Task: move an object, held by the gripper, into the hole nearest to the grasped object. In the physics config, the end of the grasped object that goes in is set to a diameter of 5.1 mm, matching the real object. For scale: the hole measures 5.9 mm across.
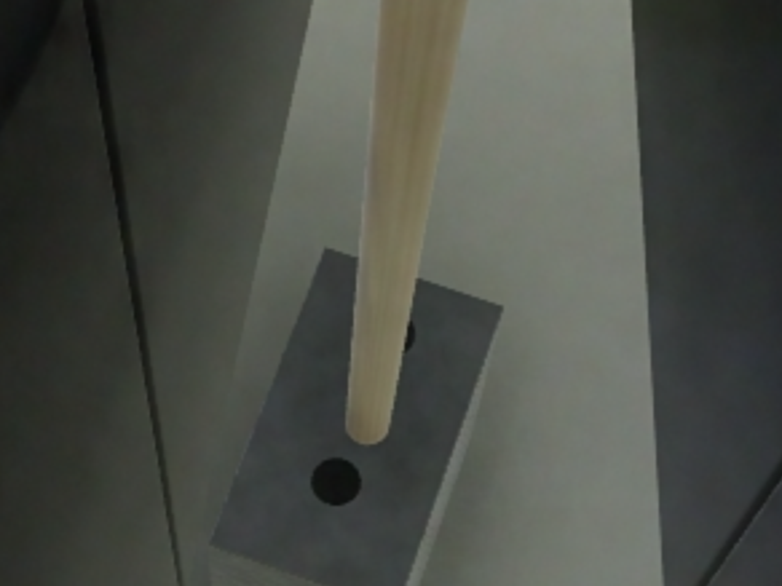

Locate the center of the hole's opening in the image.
(336, 481)
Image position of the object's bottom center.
(367, 425)
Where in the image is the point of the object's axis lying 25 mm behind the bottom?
(375, 364)
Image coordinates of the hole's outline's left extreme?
(310, 479)
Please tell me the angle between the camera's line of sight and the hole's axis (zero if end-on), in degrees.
19
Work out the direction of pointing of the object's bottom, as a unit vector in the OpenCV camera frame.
[-0.03, 0.30, 0.95]
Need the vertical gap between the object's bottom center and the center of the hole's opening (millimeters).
9.1
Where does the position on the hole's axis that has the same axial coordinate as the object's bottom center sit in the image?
(338, 455)
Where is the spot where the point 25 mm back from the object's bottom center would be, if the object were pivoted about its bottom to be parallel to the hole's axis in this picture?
(377, 341)
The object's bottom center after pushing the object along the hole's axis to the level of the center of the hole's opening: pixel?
(364, 451)
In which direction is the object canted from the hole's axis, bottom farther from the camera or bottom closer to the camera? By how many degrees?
6° farther
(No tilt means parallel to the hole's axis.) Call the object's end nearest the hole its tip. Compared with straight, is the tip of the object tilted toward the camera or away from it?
The tip is tilted 6° away from the camera.
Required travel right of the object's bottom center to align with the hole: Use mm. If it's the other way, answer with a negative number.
-2.9
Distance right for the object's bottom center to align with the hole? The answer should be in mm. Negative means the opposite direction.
-2.9
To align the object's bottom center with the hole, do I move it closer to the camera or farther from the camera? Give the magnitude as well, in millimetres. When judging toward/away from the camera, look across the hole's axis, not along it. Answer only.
4.1 mm closer
